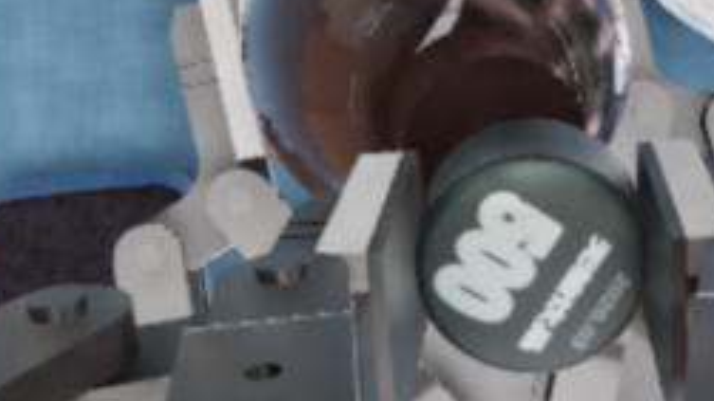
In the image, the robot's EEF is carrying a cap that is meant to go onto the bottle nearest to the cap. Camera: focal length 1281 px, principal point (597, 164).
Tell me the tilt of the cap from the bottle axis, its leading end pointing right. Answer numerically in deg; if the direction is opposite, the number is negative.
12
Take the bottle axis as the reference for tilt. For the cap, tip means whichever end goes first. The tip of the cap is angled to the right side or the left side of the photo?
It is angled to the right side.
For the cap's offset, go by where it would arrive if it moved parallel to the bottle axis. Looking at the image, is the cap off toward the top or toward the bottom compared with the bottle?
It's off toward the bottom of the image.
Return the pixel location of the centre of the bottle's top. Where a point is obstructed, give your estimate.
(497, 146)
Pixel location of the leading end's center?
(532, 222)
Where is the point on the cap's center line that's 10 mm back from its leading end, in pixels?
(532, 252)
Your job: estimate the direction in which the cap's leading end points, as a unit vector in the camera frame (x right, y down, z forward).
[-0.05, -0.32, 0.94]
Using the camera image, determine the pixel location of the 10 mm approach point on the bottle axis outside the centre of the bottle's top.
(512, 169)
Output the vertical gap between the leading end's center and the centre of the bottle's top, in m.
0.0051
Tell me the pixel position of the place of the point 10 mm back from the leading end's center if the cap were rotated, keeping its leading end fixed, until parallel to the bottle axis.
(549, 250)
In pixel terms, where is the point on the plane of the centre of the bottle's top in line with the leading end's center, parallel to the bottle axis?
(524, 209)
